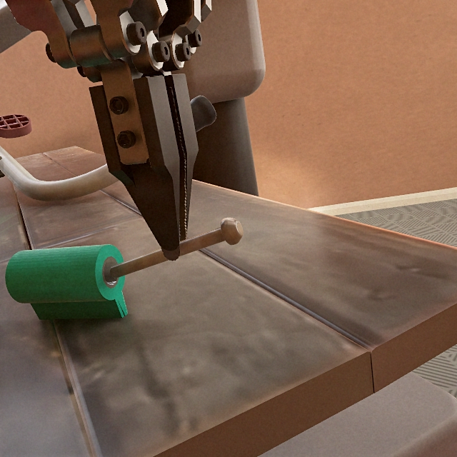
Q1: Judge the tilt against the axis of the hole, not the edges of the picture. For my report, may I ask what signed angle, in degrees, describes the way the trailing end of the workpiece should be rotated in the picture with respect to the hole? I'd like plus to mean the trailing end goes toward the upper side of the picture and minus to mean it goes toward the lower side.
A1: -13°

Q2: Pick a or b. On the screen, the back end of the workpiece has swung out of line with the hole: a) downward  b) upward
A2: b

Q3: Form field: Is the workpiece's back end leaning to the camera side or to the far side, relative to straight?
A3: The back end leans 7° to the camera side.

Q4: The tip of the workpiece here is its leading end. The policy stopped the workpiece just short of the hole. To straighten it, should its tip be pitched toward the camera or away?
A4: Its tip should be pitched toward the camera.

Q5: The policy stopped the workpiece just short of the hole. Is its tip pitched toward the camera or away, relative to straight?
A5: Its tip is pitched away from the camera.
